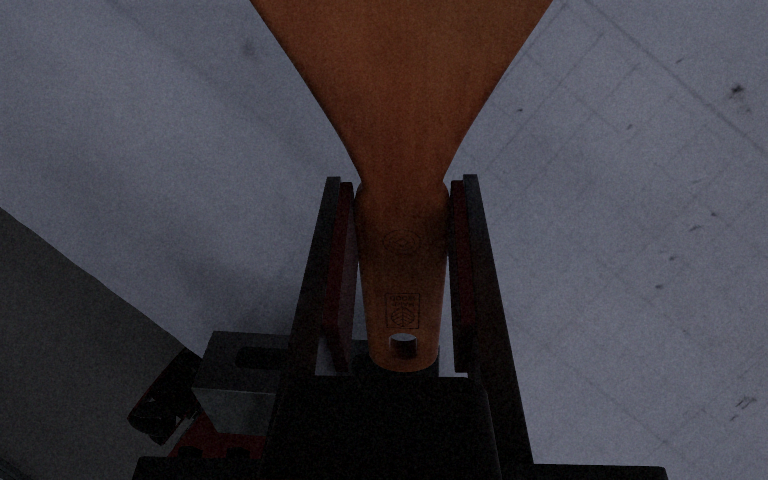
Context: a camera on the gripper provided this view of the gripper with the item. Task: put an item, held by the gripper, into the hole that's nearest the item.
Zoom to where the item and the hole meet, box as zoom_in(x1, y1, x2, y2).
zoom_in(260, 170, 480, 390)
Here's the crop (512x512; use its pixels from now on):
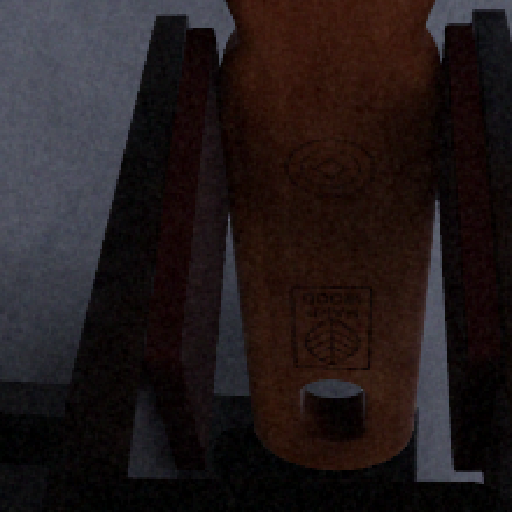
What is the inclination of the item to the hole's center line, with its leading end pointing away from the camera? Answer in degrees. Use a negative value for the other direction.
4
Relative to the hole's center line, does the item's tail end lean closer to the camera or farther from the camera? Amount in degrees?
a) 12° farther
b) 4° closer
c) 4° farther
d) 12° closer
b
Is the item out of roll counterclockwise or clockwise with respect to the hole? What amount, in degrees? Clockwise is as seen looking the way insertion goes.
Counterclockwise, 3°
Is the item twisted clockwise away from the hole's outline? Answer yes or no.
No
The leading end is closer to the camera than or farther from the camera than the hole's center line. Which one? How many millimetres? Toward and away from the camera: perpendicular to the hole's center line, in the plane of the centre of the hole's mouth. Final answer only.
Closer, 0.3 mm
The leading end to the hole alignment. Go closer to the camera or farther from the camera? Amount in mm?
Farther, 0.3 mm
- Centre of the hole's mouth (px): (292, 457)
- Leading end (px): (333, 452)
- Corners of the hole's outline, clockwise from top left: (217, 427), (372, 437), (369, 489), (210, 478)
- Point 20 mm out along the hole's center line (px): (288, 390)
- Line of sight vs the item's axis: 27°
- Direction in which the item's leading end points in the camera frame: [0.03, 0.65, 0.76]
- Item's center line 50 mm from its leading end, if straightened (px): (331, 260)
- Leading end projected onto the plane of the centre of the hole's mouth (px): (334, 457)
